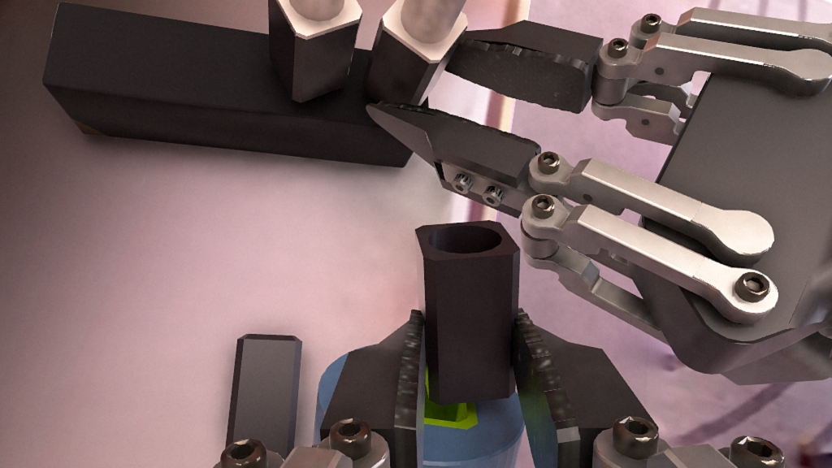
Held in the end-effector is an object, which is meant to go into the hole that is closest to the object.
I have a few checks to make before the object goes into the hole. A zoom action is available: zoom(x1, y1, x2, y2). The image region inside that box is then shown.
zoom(320, 148, 640, 468)
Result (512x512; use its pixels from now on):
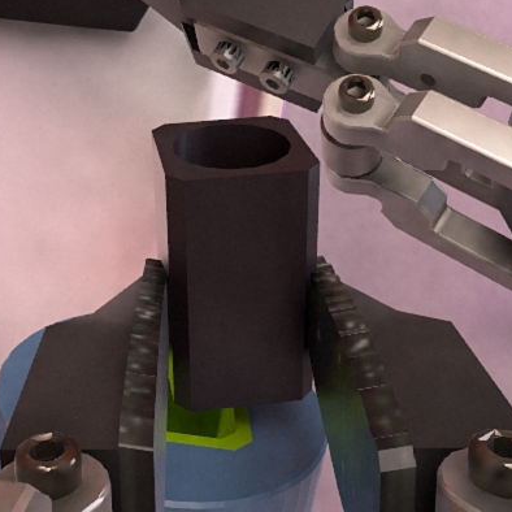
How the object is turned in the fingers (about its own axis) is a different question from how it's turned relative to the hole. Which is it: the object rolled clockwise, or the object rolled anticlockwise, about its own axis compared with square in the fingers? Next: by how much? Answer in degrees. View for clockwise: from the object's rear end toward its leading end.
Anticlockwise, 8°
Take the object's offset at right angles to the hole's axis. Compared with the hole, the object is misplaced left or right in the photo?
Right
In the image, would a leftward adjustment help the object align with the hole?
Yes
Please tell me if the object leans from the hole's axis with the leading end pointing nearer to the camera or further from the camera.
Further
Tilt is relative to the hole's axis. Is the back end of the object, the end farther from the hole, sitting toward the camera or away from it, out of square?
Toward the camera
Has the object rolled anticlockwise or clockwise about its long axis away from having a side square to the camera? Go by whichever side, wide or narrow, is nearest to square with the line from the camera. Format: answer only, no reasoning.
Anticlockwise
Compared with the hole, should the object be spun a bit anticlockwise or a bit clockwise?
clockwise
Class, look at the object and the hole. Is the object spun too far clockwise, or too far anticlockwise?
anticlockwise
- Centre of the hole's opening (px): (164,389)
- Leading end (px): (232,372)
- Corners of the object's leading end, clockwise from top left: (163,341), (278,330), (311,406), (179,421)
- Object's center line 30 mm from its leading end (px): (231,201)
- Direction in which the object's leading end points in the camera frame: [0.04, 0.93, 0.37]
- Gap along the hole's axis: 5.4 mm
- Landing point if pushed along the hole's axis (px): (227,401)
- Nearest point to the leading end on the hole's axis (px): (168,359)
